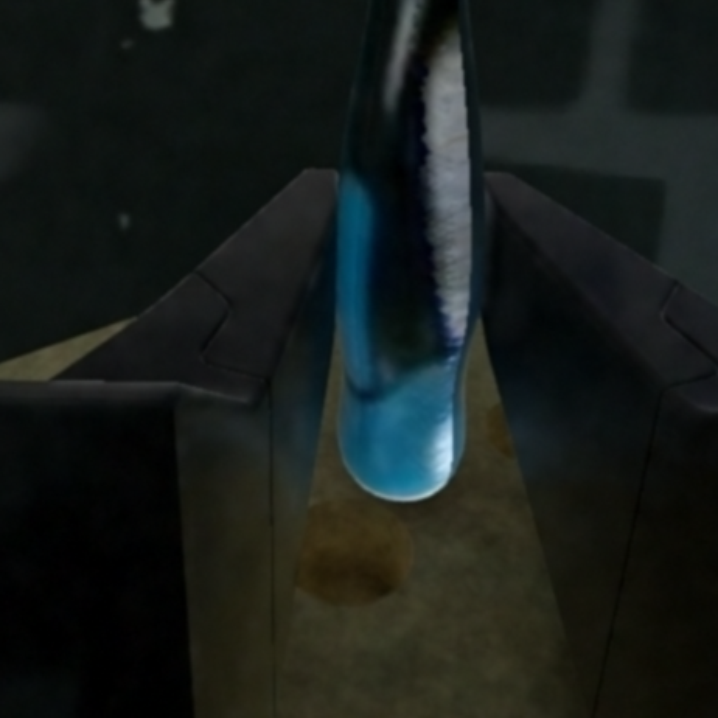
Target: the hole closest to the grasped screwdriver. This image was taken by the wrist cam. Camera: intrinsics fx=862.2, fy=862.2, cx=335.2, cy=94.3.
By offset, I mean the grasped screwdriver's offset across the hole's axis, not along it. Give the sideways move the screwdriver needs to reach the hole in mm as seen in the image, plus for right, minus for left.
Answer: -6.8 mm

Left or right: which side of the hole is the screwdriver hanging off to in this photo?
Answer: right

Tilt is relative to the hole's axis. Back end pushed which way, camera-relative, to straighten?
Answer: Away from the camera.

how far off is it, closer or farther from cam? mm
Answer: farther, 7.0 mm

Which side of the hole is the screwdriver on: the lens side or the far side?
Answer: the far side
